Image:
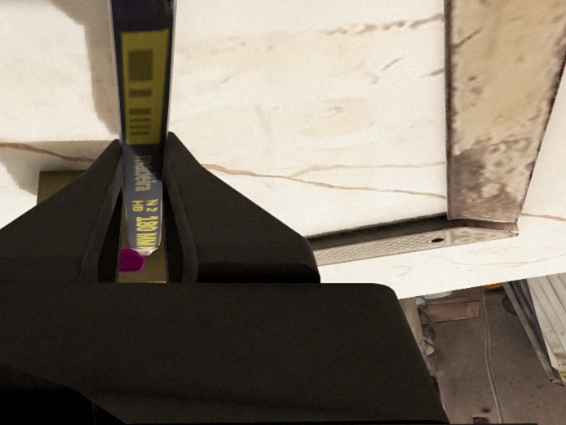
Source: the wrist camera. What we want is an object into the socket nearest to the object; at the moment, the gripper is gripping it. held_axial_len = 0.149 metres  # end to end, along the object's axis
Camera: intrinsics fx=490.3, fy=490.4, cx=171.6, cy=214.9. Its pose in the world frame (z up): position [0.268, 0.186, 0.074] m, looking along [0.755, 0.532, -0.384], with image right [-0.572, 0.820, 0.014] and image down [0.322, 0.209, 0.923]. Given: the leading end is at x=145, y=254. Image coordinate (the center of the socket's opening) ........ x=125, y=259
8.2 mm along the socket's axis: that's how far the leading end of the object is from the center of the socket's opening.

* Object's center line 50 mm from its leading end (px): x=144, y=199
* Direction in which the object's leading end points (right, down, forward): [-0.05, 0.45, 0.89]
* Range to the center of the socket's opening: 22.3 cm
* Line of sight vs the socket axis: 19 deg
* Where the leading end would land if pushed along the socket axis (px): x=146, y=259
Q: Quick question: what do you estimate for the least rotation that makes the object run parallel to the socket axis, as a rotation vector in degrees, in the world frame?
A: [-2, 3, 5]
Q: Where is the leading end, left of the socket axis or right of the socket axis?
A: Right
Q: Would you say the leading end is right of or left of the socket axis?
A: Right
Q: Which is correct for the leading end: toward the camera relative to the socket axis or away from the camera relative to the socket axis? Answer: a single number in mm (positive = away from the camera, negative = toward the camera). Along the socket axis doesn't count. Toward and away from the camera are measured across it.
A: -3.2
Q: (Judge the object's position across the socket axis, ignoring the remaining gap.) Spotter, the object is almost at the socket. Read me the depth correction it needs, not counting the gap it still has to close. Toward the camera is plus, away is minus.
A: -3.2 mm
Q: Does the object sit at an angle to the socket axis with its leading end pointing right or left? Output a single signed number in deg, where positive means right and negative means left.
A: -6
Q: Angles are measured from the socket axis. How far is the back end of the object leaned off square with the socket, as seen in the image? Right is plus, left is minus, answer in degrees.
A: 6°
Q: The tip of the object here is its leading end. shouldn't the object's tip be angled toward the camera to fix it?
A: no
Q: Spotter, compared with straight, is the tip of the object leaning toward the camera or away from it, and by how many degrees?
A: Toward the camera, 2°
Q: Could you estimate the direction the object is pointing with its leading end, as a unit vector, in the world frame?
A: [0.84, 0.53, 0.07]
